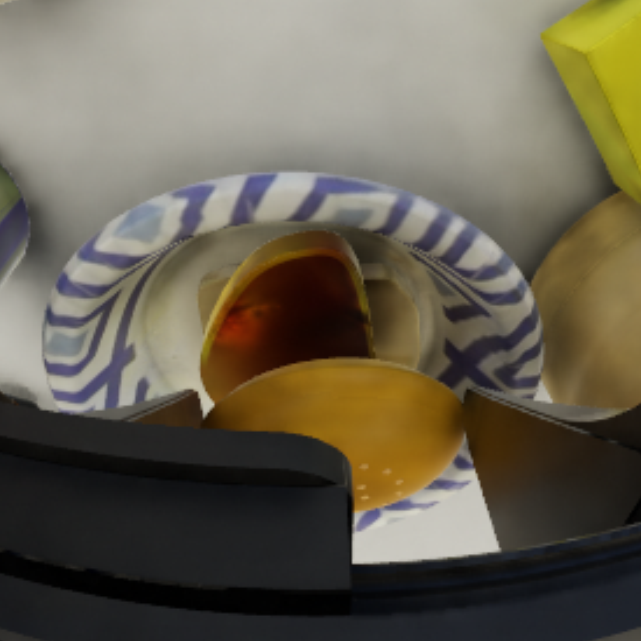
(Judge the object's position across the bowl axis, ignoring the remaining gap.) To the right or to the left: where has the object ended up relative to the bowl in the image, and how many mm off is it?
To the right, 10.0 mm
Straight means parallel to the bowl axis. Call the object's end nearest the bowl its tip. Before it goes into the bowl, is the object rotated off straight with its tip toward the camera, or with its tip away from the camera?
It's rotated with its tip toward the camera.
